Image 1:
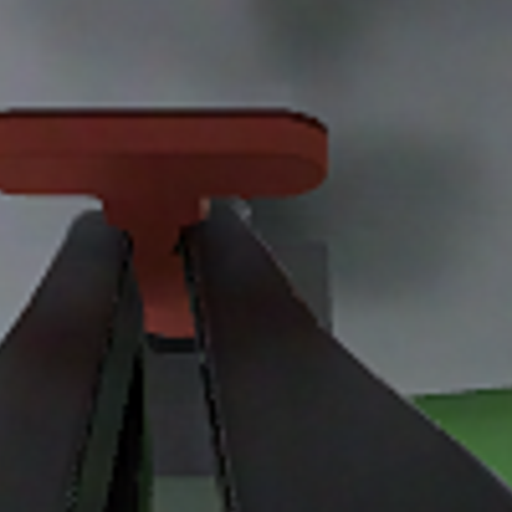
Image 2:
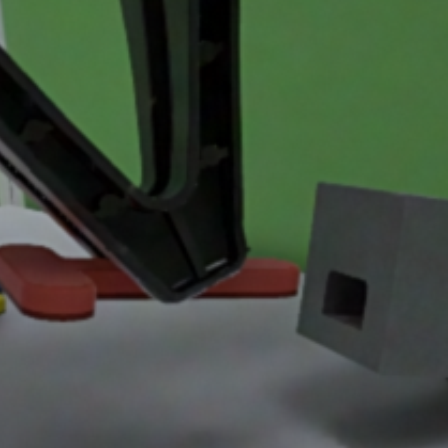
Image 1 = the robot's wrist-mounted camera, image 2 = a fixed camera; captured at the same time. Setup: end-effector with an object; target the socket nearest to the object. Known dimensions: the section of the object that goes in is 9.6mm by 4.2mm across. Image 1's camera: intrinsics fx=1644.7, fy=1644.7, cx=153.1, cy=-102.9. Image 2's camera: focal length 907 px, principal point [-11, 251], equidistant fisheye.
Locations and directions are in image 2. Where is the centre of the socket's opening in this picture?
[344, 298]
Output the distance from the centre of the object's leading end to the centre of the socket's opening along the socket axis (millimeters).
10
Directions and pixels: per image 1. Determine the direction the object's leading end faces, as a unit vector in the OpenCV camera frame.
[0.09, 0.58, 0.81]
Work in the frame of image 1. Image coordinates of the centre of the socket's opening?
[203, 319]
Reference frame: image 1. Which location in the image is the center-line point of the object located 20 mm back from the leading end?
[162, 243]
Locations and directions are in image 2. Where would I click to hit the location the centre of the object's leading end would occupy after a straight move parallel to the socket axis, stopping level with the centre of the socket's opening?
[354, 281]
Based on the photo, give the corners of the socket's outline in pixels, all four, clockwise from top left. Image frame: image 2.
[328, 268], [369, 281], [361, 330], [321, 313]
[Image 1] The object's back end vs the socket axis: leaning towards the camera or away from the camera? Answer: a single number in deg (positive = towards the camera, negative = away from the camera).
-5
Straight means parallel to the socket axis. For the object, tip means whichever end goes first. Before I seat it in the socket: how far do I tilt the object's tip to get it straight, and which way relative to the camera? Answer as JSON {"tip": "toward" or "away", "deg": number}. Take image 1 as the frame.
{"tip": "away", "deg": 5}
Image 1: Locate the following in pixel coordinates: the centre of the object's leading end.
[177, 320]
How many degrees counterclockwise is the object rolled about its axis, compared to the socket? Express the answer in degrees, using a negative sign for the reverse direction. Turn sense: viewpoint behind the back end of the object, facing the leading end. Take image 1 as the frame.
-3
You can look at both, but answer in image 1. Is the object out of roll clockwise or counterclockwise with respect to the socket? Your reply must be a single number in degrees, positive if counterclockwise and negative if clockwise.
-3
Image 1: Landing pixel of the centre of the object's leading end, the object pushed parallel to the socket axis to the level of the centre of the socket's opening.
[184, 347]
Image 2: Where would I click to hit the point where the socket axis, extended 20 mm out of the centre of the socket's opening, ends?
[229, 289]
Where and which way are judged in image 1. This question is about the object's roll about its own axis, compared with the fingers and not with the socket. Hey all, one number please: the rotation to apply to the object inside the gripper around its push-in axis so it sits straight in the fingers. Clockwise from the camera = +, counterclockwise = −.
-7°
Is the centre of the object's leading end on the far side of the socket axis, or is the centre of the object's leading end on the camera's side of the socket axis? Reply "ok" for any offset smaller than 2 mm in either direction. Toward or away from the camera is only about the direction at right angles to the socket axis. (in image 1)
camera's side
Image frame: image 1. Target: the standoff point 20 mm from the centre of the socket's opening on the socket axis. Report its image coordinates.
[192, 262]
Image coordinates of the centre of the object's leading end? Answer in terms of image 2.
[296, 276]
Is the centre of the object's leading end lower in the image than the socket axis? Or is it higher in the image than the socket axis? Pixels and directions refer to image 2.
higher
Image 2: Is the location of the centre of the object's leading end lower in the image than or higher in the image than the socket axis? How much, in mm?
3 mm higher
